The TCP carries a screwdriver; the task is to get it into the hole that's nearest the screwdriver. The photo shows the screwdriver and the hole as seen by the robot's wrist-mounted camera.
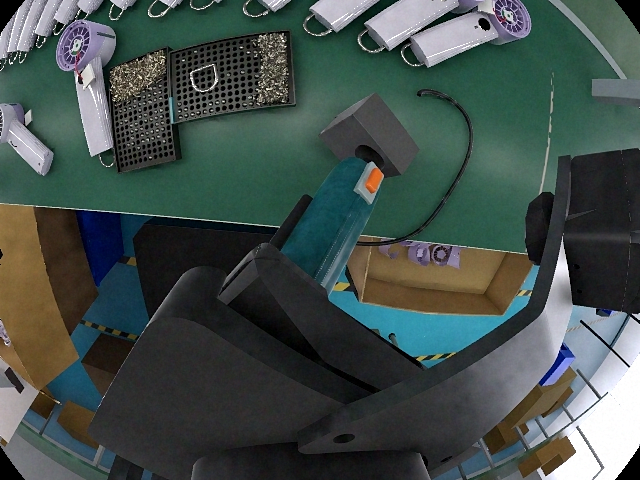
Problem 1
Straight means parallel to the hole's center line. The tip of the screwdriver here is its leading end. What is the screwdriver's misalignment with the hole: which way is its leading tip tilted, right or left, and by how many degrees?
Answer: Left, 6 degrees
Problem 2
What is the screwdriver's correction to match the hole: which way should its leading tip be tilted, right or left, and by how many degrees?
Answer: Right, 6 degrees
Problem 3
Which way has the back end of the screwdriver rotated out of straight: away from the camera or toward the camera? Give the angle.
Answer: Toward the camera, 19°
